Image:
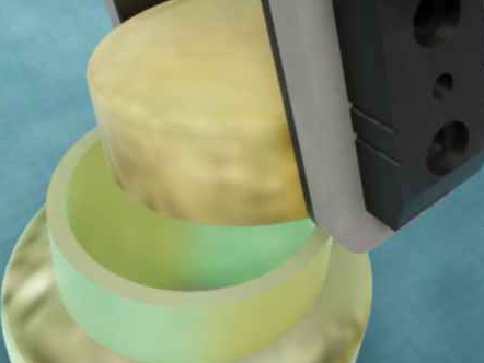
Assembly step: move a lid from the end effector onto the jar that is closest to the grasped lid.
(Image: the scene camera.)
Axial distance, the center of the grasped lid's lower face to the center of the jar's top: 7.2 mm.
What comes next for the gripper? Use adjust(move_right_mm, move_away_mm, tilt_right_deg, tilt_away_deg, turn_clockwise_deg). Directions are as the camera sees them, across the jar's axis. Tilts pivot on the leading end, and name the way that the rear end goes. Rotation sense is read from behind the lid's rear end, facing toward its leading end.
adjust(-9.7, -6.2, 10, -9, 0)
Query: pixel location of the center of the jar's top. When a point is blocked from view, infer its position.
[198, 186]
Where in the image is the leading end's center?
[267, 125]
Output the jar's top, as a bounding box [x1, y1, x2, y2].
[46, 98, 337, 306]
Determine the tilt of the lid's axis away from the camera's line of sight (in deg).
58.5 degrees
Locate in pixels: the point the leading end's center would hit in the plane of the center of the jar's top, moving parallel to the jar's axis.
[264, 160]
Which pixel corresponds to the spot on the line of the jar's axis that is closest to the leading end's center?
[199, 150]
